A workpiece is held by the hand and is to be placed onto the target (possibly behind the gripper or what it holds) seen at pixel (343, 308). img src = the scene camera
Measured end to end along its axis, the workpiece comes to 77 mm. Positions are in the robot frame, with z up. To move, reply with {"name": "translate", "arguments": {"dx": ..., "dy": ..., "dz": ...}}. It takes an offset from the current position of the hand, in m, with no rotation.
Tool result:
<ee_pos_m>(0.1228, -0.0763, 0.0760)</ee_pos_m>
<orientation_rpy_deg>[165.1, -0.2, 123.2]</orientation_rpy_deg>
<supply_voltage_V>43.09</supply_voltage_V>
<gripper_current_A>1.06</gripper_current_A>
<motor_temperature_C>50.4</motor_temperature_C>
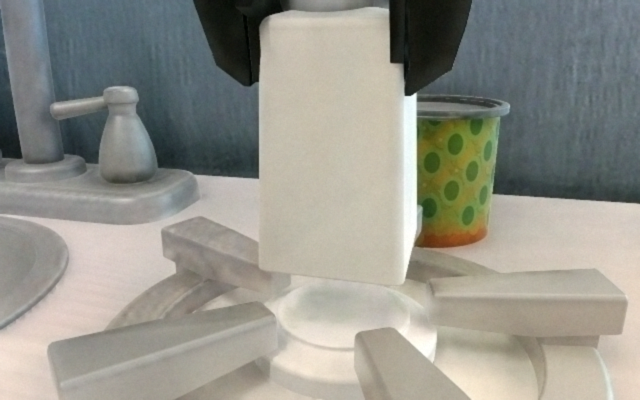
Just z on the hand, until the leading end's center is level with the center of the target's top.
{"name": "translate", "arguments": {"dx": 0.0000, "dy": 0.0000, "dz": -0.0182}}
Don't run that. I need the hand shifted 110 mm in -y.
{"name": "translate", "arguments": {"dx": 0.0000, "dy": -0.1100, "dz": 0.0000}}
